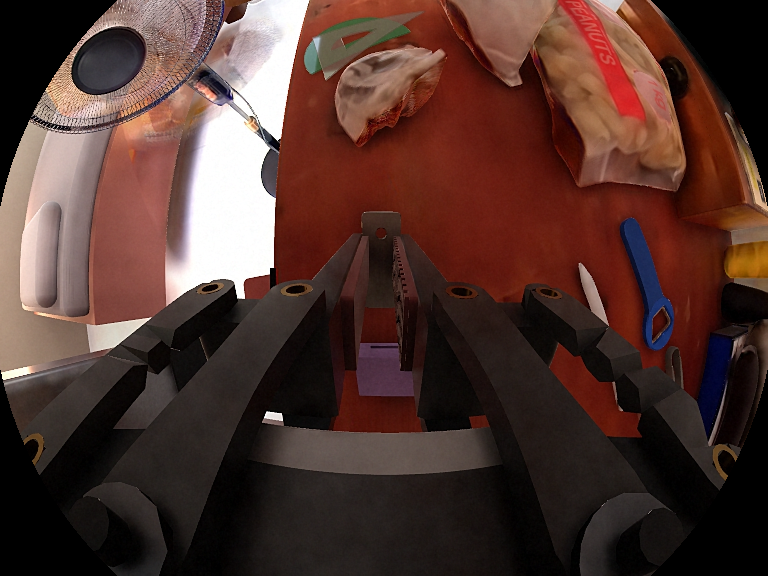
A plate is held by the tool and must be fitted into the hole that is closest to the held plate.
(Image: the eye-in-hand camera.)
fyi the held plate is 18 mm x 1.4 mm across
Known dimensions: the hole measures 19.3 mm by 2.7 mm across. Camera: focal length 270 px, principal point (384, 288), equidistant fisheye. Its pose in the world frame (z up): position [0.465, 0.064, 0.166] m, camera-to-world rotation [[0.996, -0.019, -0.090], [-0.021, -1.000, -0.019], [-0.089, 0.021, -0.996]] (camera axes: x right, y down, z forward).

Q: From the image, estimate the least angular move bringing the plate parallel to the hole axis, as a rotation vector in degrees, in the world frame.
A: [-1, -1, 3]
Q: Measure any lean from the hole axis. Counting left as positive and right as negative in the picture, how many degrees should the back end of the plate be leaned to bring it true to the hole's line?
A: 3°
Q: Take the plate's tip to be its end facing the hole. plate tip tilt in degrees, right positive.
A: -3
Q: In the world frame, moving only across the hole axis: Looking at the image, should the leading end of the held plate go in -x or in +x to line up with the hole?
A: +x
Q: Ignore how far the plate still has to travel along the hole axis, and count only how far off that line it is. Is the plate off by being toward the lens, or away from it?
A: Toward the lens, 2.4 mm.
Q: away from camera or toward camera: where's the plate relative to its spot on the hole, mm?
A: toward camera, 2.4 mm
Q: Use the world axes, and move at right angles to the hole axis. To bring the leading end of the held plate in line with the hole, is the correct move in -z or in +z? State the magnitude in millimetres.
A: -z, 2.4 mm
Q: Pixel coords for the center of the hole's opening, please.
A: (387, 347)
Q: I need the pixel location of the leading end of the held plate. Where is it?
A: (380, 307)
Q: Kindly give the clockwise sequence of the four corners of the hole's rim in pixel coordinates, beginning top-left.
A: (370, 345), (404, 345), (404, 348), (370, 348)
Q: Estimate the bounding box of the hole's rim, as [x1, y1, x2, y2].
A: [370, 345, 404, 348]
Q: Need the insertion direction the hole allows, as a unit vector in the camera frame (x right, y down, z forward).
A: [0.05, 0.93, 0.35]
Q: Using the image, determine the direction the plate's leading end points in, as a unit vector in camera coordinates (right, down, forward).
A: [-0.01, 0.93, 0.37]
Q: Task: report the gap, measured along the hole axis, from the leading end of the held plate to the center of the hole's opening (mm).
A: 25.7 mm
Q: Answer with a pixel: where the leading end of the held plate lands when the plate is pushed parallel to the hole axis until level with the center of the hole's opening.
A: (383, 349)
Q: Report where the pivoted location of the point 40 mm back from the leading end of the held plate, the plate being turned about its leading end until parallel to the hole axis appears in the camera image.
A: (376, 228)
